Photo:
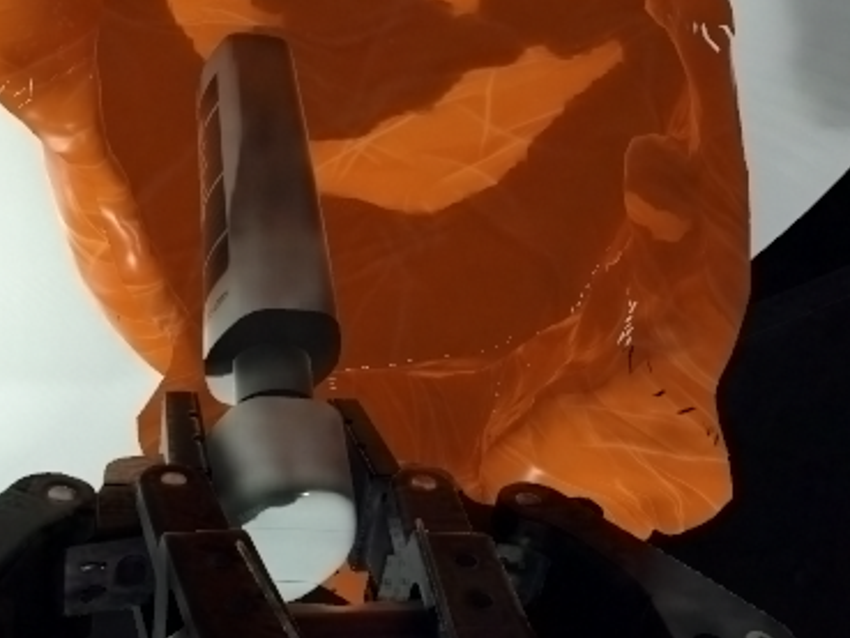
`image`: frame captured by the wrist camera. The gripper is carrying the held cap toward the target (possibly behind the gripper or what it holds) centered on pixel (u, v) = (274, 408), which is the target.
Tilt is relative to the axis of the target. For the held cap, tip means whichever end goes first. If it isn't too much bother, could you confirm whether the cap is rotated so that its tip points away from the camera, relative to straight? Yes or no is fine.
Yes

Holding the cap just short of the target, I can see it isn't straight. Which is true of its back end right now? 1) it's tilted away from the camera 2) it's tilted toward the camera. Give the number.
2

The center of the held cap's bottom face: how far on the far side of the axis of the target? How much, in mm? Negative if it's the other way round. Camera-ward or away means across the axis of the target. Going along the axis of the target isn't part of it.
-8.1

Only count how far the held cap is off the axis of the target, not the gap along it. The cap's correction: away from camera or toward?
Away from the camera.

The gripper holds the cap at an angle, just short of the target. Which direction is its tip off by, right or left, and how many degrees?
Left, 2.1 degrees

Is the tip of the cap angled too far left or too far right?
Too far left

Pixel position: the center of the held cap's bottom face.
(266, 467)

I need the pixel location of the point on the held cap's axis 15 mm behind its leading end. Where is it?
(271, 530)

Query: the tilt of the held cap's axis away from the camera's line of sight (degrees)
55.3

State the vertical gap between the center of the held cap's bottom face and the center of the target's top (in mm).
17.4

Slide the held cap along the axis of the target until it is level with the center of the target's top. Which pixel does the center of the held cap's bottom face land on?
(261, 392)

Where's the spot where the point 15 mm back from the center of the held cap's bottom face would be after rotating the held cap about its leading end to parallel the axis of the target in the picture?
(269, 537)

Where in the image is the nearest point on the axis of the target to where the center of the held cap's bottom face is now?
(279, 480)
